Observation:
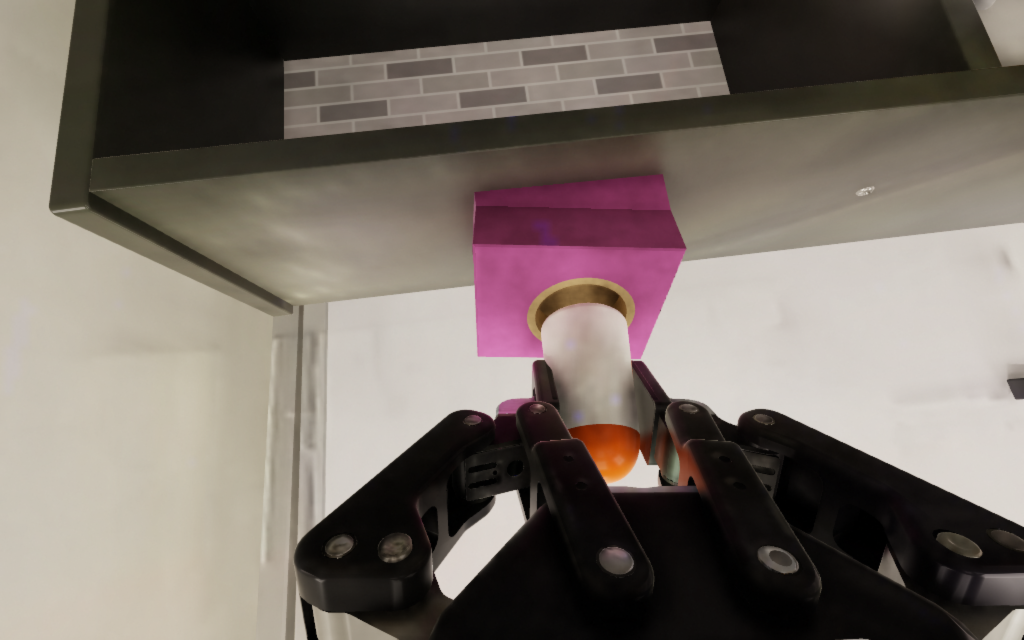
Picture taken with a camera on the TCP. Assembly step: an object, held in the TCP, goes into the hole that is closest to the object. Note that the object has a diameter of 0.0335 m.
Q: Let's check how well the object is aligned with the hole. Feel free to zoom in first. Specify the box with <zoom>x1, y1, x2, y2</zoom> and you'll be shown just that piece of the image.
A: <zoom>470, 200, 780, 510</zoom>
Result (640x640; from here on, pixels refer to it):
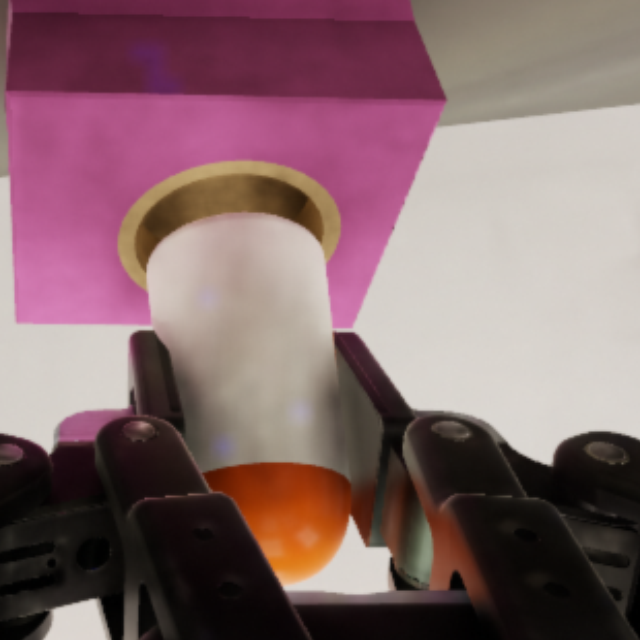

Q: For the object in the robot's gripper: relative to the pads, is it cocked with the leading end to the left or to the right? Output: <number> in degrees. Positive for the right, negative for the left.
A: 0

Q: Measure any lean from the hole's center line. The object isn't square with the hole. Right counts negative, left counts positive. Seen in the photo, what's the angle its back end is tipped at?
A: 2°

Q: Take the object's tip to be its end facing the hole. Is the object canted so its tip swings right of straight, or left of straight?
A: Right

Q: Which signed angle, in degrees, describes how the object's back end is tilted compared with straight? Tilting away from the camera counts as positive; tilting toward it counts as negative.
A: +8°
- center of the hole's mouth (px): (228, 241)
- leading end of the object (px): (233, 256)
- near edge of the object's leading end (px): (225, 208)
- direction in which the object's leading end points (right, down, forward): [-0.01, -0.83, 0.55]
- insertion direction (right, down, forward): [-0.01, -0.75, 0.66]
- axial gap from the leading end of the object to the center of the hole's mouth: 4 mm
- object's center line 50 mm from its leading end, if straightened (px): (268, 498)
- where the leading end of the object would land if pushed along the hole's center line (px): (230, 242)
